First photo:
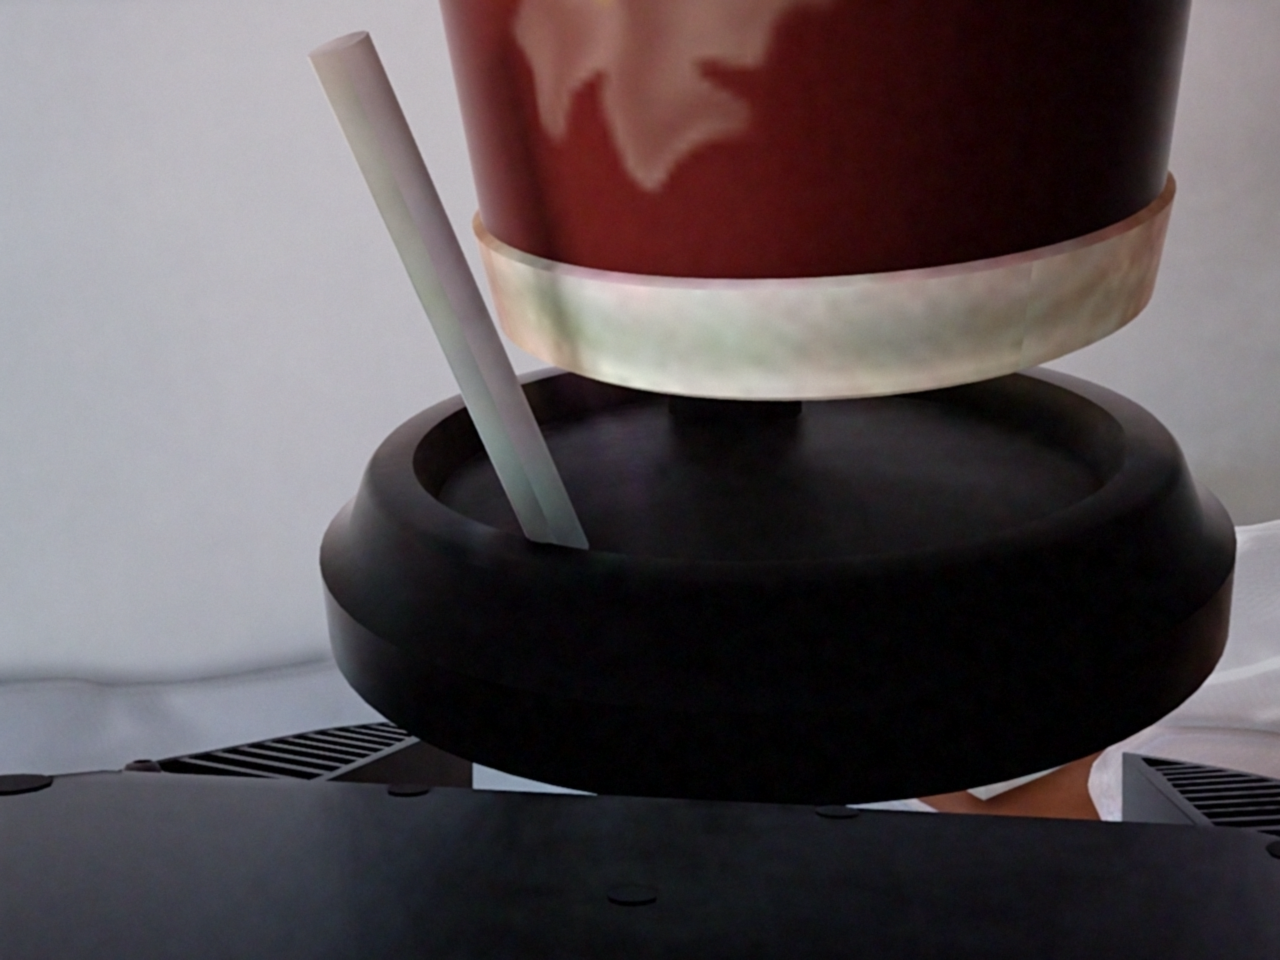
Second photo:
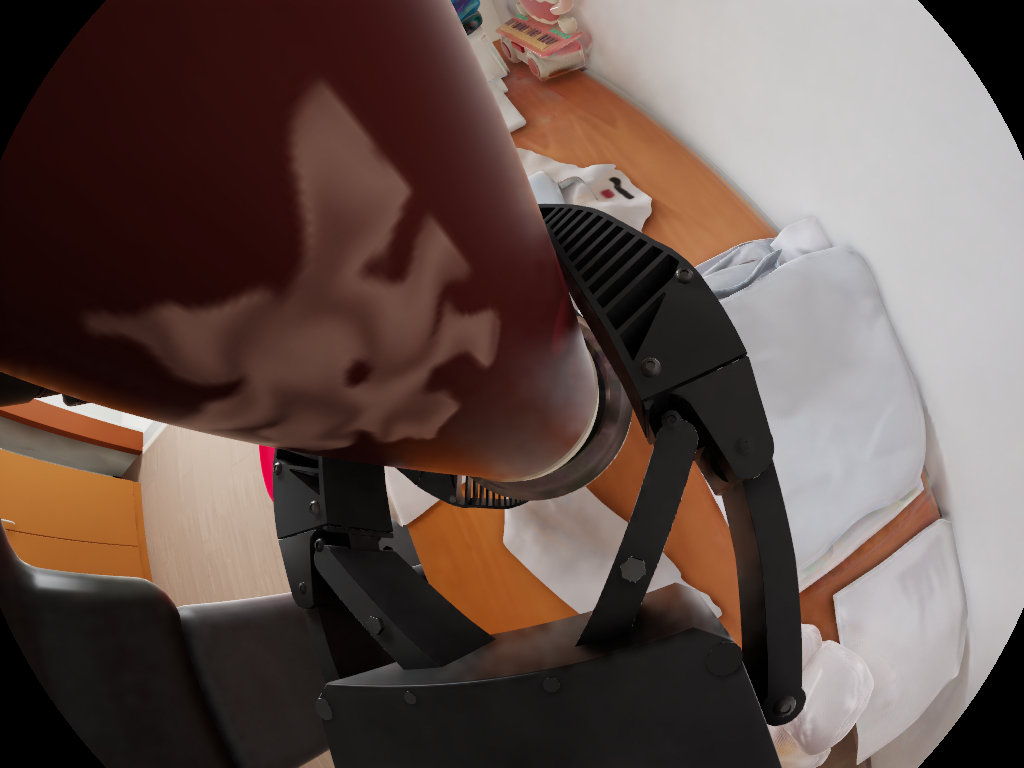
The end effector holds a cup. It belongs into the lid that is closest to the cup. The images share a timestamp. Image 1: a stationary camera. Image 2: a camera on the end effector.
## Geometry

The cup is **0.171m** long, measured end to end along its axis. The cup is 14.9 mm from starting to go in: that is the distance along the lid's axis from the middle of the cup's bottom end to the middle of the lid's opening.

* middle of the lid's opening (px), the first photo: (761, 434)
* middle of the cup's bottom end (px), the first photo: (815, 286)
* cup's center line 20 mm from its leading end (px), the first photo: (809, 81)
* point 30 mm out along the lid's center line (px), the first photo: (754, 136)
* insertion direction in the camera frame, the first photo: [0.05, 0.94, 0.33]
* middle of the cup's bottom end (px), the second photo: (518, 400)
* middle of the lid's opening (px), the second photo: (528, 395)
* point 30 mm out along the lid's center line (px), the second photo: (508, 374)
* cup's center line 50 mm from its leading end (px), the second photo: (457, 350)
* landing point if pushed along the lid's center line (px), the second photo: (528, 408)
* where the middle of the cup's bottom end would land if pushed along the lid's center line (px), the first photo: (816, 427)
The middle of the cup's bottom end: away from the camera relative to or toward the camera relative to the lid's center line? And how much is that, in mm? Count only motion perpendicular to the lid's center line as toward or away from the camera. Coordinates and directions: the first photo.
away, 1.9 mm
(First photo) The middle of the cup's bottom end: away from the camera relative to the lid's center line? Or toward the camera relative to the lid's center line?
away
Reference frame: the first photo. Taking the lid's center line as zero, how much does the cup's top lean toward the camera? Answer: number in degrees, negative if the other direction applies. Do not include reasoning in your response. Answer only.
5
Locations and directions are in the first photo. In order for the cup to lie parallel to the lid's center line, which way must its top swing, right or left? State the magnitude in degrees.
right, 1 degree
